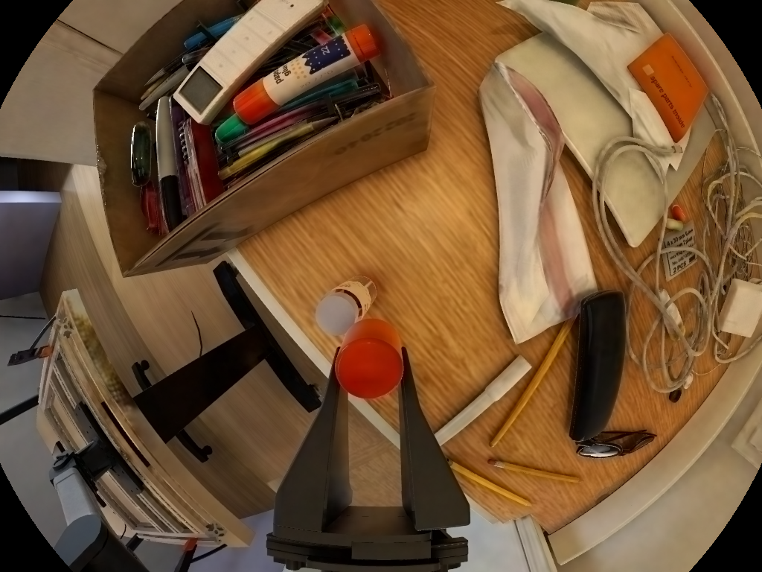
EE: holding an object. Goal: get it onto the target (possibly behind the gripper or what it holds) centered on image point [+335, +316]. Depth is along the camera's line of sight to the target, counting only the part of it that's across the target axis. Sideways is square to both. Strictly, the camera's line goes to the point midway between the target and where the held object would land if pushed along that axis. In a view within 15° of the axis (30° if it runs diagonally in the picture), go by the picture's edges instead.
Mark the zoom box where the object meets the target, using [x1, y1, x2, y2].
[280, 230, 470, 420]
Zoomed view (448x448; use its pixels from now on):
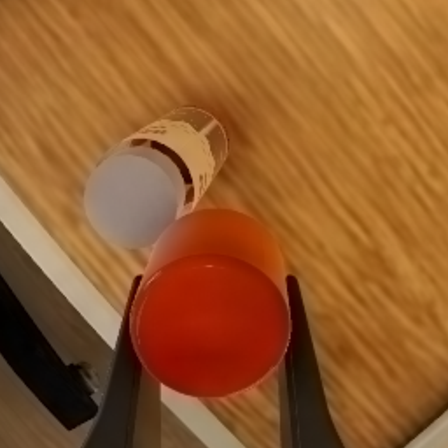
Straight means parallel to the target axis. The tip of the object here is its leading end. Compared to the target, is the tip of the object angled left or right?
Left.
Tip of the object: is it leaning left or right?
Left.
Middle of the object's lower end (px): [216, 272]
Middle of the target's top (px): [130, 202]
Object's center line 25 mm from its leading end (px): [213, 327]
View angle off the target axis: 21°
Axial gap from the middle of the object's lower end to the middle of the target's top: 18 mm
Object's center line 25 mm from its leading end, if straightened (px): [198, 325]
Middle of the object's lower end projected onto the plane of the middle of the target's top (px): [225, 244]
